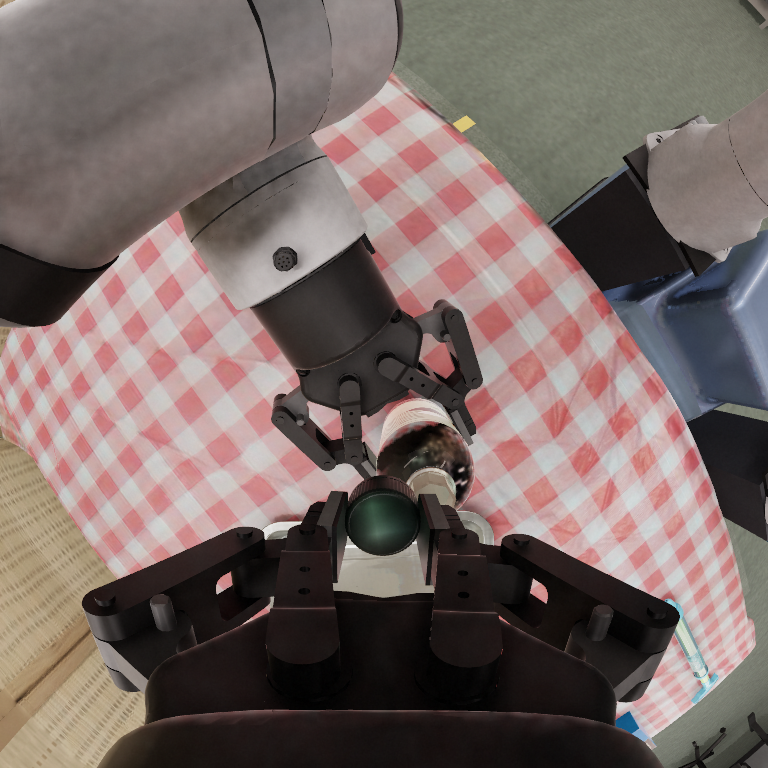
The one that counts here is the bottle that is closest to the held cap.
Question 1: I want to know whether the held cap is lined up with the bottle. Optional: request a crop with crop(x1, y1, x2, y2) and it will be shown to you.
crop(280, 360, 510, 590)
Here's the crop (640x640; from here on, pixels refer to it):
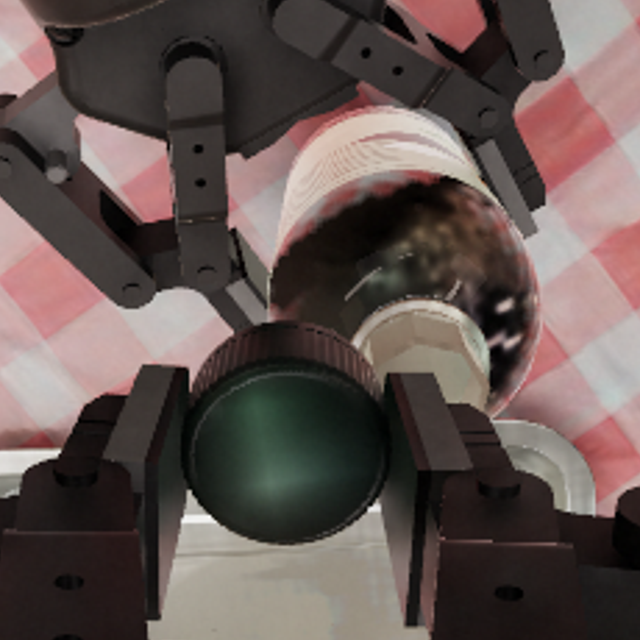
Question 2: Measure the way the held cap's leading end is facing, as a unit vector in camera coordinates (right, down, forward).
[0.00, -0.08, 1.00]
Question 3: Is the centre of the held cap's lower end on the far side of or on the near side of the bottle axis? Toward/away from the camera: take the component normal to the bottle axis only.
near side
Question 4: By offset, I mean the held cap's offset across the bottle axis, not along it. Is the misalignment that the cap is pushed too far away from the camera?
No
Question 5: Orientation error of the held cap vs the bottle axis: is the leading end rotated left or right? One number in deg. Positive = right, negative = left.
-1.8
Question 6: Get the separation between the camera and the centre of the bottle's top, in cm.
20.1 cm
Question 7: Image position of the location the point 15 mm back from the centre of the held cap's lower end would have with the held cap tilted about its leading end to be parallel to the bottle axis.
(282, 453)
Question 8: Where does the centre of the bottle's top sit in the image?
(424, 398)
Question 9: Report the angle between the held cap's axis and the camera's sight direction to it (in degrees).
23.1°
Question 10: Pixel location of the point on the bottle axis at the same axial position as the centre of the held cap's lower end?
(443, 478)
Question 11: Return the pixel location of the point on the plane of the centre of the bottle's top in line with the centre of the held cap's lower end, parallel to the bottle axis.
(292, 338)
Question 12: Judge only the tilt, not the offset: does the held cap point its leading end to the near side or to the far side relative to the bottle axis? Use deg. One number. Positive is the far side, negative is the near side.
+0.3
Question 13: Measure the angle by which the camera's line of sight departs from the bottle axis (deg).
23.5°
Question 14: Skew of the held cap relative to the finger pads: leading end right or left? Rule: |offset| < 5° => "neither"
neither
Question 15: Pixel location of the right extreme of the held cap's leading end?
(384, 401)
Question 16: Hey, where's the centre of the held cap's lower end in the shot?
(286, 411)
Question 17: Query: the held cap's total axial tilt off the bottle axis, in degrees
1.9°
